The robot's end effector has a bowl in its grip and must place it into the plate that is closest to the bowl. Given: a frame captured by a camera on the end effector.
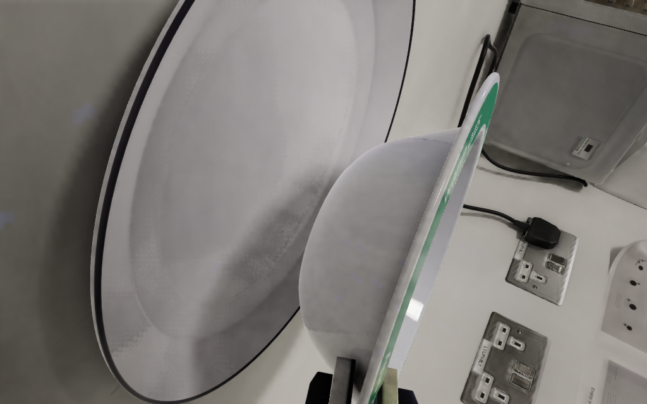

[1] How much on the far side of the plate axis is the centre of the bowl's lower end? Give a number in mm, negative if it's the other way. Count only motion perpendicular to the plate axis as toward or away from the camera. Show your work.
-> Leading end at (336, 234), plate at (312, 172)
Gap along the axis ≈ 12.1 mm
Pushed straight in, it lands at (314, 224)
Its miss has a component of 23.6 px further from the camera
Scale that way ≈ 0.76 px/mm
Offset = 23.6 / 0.76 = 31.1 mm
Answer: 31.1

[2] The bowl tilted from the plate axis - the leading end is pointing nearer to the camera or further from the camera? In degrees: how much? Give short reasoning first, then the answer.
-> If it were straight, the bowl would be seen about 75° from end-on
It's seen about 74° from end-on
Its tail end leans 75 - 74 = 1° nearer to the camera, so its leading end points further from the camera
Answer: Further, 1 degree

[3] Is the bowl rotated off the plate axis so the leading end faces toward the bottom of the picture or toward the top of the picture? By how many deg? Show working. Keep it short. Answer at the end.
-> Leading end at (336, 234)
30 mm back along its center line: (397, 258)
If it were straight, that would be at (396, 263)
The difference has a component of 5.2 px toward the top of the picture
At about 2.27 px/mm, that's 5.2 / 2.27 = 2.3 mm
Its tail end leans asin(2.3 / 30) = 4° that way, so its leading end points toward the bottom of the picture
Answer: Down, 4 degrees

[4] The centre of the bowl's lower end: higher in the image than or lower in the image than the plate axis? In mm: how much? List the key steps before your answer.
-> Leading end at (336, 234), plate at (312, 172)
Gap along the axis ≈ 12.1 mm
Pushed straight in, it lands at (314, 224)
Its miss has a component of 45.1 px toward the bottom of the picture
Scale that way ≈ 2.28 px/mm
Offset = 45.1 / 2.28 = 19.8 mm
Answer: Lower, 19.8 mm

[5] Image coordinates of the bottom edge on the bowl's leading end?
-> (308, 311)

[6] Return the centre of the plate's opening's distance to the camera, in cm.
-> 17.4 cm

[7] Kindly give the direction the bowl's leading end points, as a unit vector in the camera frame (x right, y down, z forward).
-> [-0.89, -0.32, 0.33]
